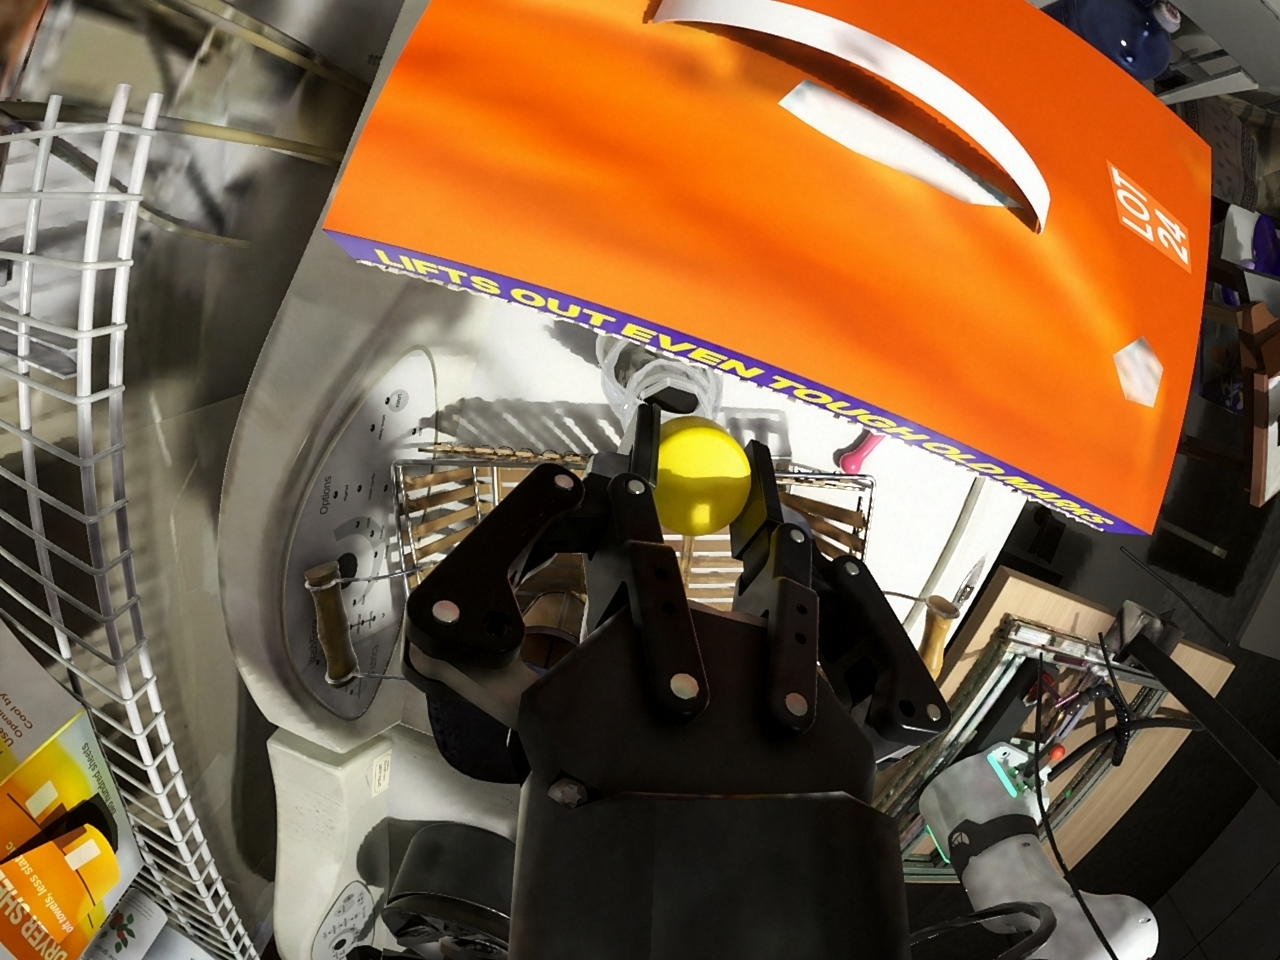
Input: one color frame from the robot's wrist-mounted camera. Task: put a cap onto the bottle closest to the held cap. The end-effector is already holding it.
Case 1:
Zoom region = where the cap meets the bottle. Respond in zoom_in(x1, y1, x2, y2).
zoom_in(550, 340, 780, 570)
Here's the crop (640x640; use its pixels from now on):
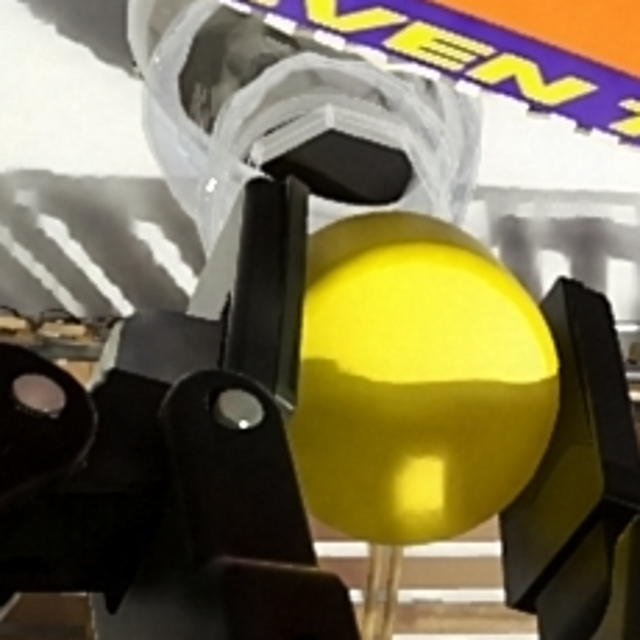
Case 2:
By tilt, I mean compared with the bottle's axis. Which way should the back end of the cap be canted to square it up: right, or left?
It should be canted left.
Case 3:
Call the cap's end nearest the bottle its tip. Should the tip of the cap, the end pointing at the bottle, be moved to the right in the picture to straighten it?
Yes
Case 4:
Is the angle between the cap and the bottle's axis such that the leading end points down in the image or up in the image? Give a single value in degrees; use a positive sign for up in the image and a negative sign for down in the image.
-1
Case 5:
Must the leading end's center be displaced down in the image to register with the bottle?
no
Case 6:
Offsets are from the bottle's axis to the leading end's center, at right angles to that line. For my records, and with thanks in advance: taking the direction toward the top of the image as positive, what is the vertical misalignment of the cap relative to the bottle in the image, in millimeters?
-8.7 mm
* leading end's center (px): (387,359)
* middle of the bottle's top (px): (339,228)
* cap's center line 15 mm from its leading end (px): (413,397)
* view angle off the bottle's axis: 13°
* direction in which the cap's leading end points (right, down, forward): [-0.11, -0.30, 0.95]
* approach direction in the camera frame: [0.03, -0.31, 0.95]
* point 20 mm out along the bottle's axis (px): (343,263)
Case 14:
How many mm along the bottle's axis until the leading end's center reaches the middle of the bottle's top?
Hard to tell from nearly end-on: about 23 to 46 mm. A look from the side would help.
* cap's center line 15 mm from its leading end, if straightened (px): (394,399)
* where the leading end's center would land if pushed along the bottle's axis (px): (375,291)
